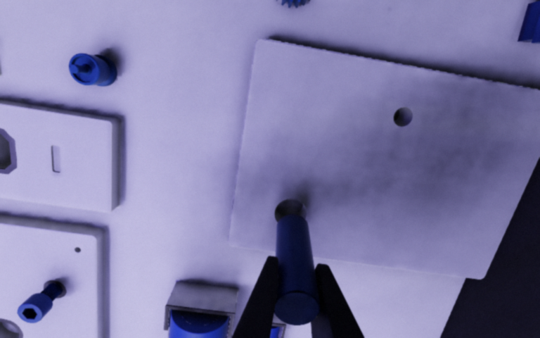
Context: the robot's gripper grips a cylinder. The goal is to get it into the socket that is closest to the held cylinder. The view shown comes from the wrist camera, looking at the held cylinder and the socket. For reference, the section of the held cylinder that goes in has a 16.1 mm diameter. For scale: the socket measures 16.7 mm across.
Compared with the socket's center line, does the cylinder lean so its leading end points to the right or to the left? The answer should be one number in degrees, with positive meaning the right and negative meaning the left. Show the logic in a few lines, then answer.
Leading end at (292, 227)
30 mm back along its center line: (294, 269)
If it were straight, that would be at (299, 264)
The difference has a component of 5.8 px to the left
At about 2.48 px/mm, that's 5.8 / 2.48 = 2.3 mm
Its rear end leans asin(2.3 / 30) = 4° that way, so its leading end points to the right
Answer: +4

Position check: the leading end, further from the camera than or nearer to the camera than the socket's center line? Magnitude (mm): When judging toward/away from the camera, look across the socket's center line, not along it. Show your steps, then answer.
Leading end at (292, 227), socket at (290, 213)
Gap along the axis ≈ 8.1 mm
Pushed straight in, it lands at (291, 219)
Its miss has a component of 6.1 px further from the camera
Scale that way ≈ 1.71 px/mm
Offset = 6.1 / 1.71 = 3.6 mm
Answer: further, 3.6 mm

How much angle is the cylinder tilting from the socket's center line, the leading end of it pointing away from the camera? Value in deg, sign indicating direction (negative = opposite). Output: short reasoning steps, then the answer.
Leading end at (292, 227)
30 mm back along its center line: (294, 269)
If it were straight, that would be at (299, 264)
The difference has a component of 4.7 px further from the camera
At about 2.11 px/mm, that's 4.7 / 2.11 = 2.2 mm
Its rear end leans asin(2.2 / 30) = 4° that way, so its leading end points nearer to the camera
Answer: -4

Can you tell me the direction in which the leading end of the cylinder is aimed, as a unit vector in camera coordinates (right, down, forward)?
[0.04, -0.37, 0.93]

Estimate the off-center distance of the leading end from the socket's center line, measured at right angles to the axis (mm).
3.6 mm
